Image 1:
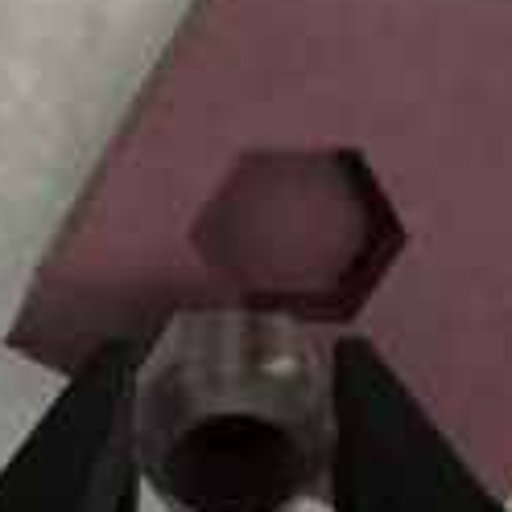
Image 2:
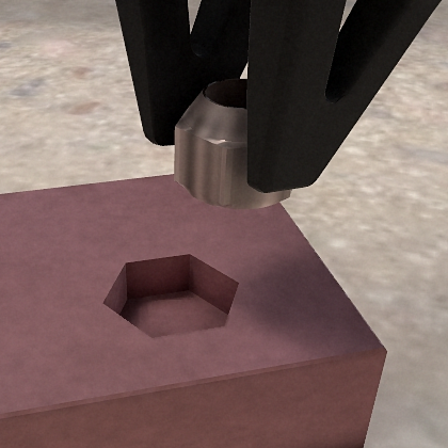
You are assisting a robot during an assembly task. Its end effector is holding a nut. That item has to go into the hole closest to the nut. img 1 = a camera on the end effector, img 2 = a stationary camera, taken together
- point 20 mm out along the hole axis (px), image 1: [308, 307]
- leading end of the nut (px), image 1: [232, 386]
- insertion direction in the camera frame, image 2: [0.00, 0.78, 0.62]
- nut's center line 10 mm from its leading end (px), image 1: [233, 438]
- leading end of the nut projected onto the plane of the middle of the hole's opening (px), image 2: [229, 294]
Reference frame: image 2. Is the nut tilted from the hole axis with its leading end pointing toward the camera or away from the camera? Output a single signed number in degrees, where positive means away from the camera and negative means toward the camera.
-1
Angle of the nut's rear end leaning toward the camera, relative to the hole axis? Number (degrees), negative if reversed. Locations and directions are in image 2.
-1
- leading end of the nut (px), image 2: [237, 182]
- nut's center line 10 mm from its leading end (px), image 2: [241, 126]
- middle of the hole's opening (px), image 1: [298, 237]
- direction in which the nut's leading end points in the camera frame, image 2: [-0.01, 0.80, 0.61]
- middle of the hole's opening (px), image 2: [172, 292]
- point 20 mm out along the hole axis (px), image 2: [172, 200]
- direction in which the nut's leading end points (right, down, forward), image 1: [-0.01, -0.25, 0.97]
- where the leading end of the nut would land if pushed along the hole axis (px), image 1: [233, 293]
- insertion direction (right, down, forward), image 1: [0.00, -0.23, 0.97]
